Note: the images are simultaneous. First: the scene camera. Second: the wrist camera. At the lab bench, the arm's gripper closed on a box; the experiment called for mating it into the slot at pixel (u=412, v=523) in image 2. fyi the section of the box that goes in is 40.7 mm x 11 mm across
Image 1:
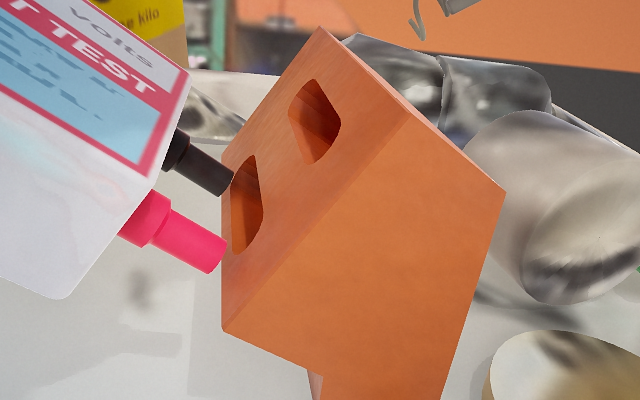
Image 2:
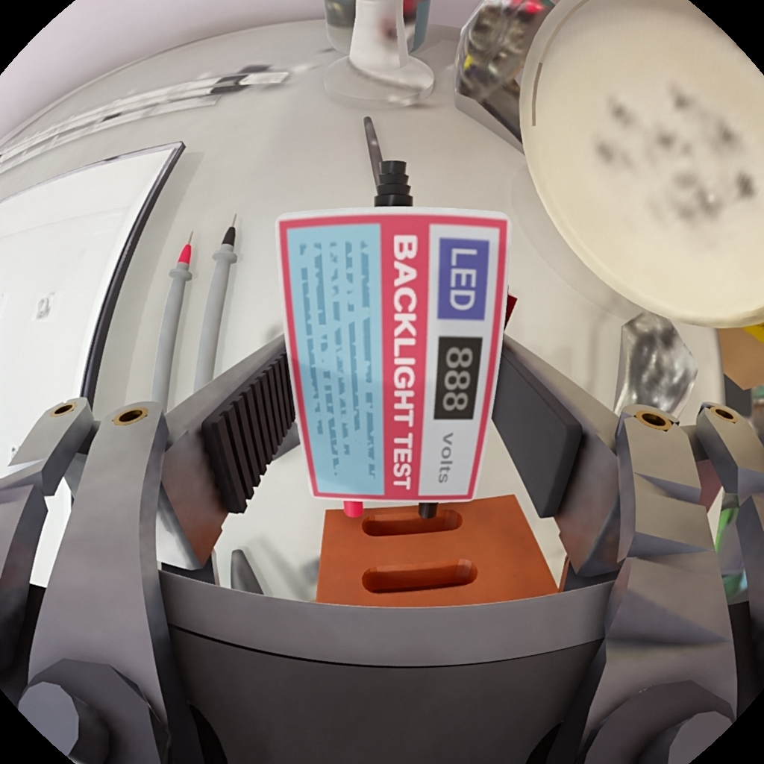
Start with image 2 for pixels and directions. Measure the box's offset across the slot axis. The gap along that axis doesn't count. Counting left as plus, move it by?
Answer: -9.0 mm

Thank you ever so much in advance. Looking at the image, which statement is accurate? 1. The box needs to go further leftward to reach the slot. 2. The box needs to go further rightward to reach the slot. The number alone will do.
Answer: 2

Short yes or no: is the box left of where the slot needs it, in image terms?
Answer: Yes

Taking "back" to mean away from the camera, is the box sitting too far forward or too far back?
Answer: too far back

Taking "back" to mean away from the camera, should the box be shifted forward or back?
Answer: forward

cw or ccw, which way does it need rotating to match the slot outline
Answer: ccw

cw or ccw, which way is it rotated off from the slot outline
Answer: cw
